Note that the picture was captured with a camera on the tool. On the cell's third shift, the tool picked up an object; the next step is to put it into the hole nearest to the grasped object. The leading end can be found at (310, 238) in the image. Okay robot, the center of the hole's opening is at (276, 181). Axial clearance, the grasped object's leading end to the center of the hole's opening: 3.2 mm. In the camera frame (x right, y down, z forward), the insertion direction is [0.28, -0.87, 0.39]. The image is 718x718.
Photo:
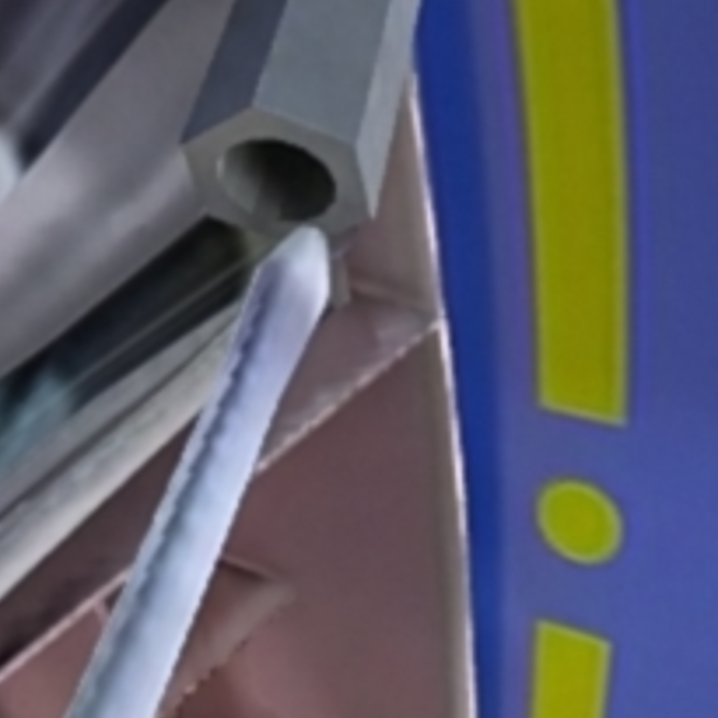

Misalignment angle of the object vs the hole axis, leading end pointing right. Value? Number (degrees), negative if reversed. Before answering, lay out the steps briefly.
Leading end at (310, 238)
50 mm back along its center line: (156, 604)
If it were straight, that would be at (200, 632)
The difference has a component of 50.4 px left
At about 10.46 px/mm, that's 50.4 / 10.46 = 4.8 mm
Its rear end leans asin(4.8 / 50) = 6° that way, so its leading end points right
Answer: 6
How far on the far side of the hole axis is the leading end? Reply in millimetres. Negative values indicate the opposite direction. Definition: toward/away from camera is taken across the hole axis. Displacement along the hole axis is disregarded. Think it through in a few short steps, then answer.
Leading end at (310, 238), hole at (276, 181)
Gap along the axis ≈ 3.2 mm
Pushed straight in, it lands at (315, 218)
Its miss has a component of 24.6 px to the far side
Scale that way ≈ 5.47 px/mm
Offset = 24.6 / 5.47 = 4.5 mm
Answer: 4.5
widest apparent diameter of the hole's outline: 121 px
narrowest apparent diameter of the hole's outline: 79 px
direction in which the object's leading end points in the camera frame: [0.37, -0.82, 0.44]
